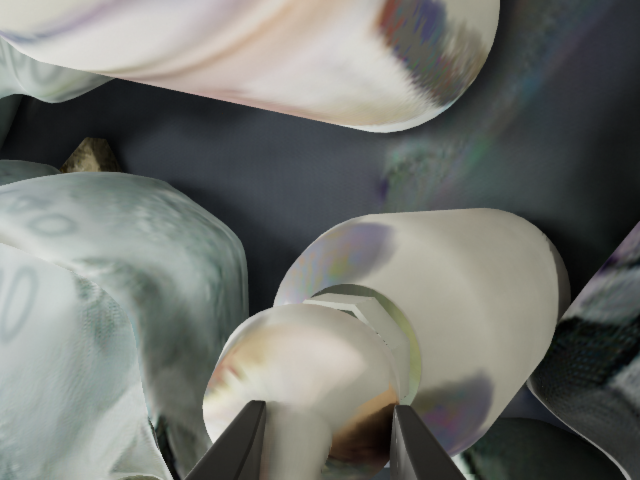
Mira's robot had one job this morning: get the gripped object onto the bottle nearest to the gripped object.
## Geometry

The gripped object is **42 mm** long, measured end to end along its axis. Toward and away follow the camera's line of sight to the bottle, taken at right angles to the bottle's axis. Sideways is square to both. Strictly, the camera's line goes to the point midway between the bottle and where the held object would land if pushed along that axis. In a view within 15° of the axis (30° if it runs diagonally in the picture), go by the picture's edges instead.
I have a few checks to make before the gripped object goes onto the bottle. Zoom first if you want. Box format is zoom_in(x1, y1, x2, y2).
zoom_in(160, 170, 470, 480)
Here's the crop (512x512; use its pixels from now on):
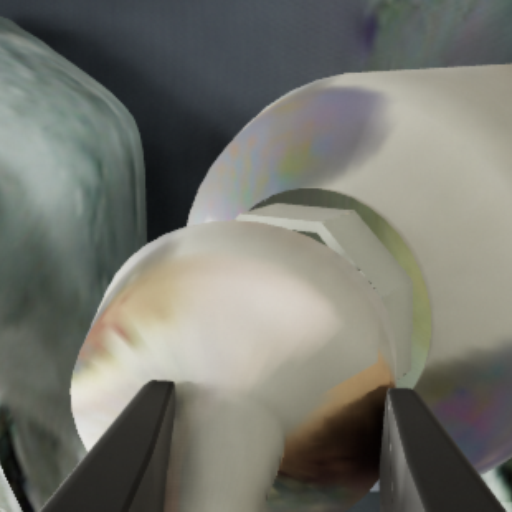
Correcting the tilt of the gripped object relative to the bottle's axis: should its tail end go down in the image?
No
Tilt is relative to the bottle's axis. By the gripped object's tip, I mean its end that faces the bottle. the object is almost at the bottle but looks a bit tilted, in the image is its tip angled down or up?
its tip is angled up.
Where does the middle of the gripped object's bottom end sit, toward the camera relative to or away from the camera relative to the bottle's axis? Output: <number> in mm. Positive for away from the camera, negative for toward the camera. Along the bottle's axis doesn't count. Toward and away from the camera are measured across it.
-0.2
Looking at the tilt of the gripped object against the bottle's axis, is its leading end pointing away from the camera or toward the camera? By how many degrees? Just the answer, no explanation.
8° away
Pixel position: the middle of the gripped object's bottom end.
(246, 344)
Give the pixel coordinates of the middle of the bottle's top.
(278, 328)
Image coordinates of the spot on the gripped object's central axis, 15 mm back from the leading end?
(228, 430)
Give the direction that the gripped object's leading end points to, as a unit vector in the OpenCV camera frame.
[0.12, -0.43, 0.90]
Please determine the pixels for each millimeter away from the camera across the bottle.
6.4
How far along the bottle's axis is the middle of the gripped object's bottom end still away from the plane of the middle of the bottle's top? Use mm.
8.7 mm
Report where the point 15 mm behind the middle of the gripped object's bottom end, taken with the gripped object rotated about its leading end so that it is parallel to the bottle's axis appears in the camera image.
(177, 381)
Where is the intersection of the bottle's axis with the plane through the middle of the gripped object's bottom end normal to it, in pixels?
(245, 346)
